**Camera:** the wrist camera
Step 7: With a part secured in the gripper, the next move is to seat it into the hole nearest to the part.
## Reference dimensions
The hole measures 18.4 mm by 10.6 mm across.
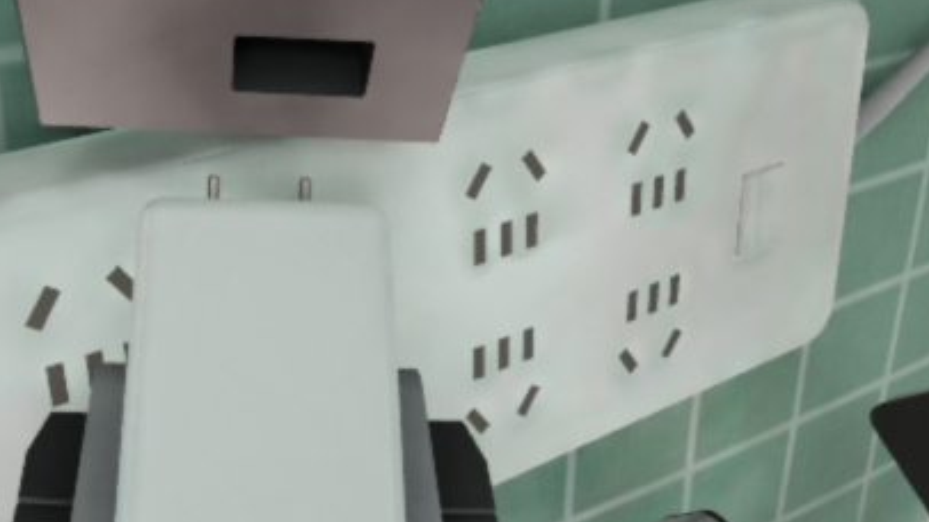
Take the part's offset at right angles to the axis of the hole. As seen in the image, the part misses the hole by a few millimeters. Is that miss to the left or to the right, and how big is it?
To the left, 5.8 mm
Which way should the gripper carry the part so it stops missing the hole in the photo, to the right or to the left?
It should carry it to the right.
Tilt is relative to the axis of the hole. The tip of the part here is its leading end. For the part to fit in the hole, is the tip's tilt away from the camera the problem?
No
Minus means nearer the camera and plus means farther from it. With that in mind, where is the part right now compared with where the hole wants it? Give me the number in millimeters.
+15.7 mm
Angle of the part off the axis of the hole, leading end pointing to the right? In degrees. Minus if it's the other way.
0
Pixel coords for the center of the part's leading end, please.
(259, 183)
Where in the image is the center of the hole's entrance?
(301, 67)
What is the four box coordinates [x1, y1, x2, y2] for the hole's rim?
[231, 35, 375, 97]
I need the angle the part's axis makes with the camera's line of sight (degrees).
67 degrees
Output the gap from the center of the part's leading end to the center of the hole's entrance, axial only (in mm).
7.5 mm
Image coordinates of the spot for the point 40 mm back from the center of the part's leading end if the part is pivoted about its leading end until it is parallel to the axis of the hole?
(253, 464)
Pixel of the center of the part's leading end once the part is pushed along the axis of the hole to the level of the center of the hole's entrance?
(259, 143)
